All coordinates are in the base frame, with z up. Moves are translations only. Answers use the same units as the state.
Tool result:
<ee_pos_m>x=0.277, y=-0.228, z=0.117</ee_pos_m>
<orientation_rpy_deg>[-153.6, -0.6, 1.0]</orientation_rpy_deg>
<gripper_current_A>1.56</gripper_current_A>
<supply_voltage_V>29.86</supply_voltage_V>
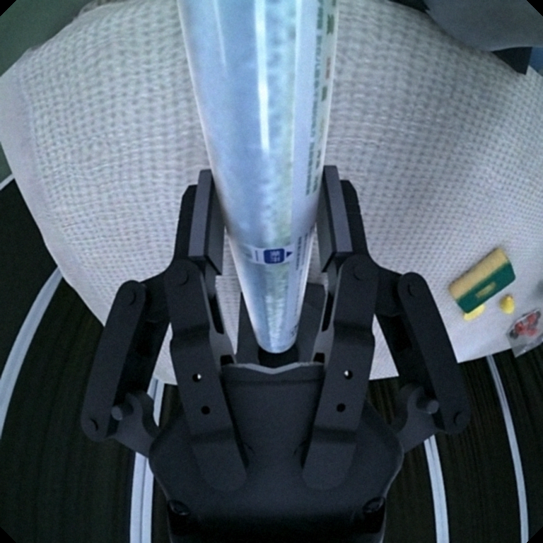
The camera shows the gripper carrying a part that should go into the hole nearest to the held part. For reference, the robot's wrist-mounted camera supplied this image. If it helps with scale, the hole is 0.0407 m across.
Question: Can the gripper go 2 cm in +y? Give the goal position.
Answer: x=0.277, y=-0.208, z=0.117
